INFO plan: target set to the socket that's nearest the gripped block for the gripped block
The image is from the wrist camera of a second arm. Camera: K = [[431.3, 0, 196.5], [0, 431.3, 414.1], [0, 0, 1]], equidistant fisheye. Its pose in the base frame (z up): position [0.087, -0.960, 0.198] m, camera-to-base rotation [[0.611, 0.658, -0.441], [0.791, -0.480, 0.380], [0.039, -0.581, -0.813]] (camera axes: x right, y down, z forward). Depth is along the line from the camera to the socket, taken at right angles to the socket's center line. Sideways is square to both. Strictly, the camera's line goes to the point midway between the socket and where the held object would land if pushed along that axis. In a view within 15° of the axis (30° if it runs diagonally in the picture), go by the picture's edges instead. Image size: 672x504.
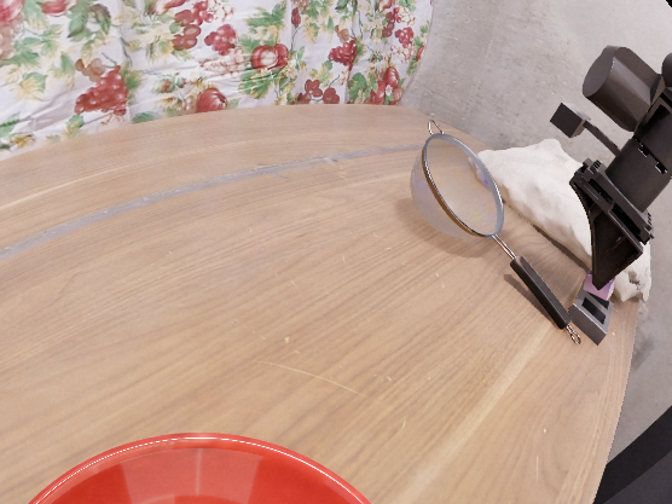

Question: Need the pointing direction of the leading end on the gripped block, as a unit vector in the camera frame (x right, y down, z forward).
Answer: [0.22, 0.73, 0.65]
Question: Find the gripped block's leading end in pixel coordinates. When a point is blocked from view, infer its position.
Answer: (597, 290)
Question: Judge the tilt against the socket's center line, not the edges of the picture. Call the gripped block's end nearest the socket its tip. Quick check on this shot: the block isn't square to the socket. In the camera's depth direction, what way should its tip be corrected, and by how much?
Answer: Toward the camera, 5.9°
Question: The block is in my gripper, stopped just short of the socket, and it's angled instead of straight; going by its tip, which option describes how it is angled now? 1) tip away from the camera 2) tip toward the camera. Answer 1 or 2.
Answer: 1
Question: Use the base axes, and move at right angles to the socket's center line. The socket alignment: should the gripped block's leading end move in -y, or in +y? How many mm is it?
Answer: Can't tell exactly from this view: probably between 24.0 mm -y and 6.0 mm -y. A closer look or another angle would help.
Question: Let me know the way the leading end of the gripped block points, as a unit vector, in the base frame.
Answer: [0.33, 0.07, -0.94]
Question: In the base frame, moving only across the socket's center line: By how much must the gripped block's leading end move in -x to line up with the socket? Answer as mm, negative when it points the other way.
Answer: -8.7
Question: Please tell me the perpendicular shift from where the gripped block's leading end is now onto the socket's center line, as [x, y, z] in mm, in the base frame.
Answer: [8.7, -7.9, 0.0]
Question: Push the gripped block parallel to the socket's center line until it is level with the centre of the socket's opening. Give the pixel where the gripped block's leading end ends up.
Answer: (589, 303)
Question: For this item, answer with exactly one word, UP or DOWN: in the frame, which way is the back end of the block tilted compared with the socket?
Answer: UP
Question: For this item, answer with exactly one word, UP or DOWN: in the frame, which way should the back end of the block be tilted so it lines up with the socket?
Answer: DOWN
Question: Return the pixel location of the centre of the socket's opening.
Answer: (594, 310)
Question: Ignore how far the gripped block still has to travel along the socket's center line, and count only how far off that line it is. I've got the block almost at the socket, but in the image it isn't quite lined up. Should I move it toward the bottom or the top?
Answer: bottom
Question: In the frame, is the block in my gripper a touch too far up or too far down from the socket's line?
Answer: up
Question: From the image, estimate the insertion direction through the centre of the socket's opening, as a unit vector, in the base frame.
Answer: [0.00, 0.00, -1.00]
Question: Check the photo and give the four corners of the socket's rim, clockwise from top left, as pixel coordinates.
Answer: (585, 296), (605, 315), (603, 325), (581, 305)
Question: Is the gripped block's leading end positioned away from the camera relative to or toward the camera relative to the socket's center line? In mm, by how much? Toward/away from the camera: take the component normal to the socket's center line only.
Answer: Unclear from this view: somewhere between 2.0 mm toward and 17.0 mm away. A closer look or another angle would help.
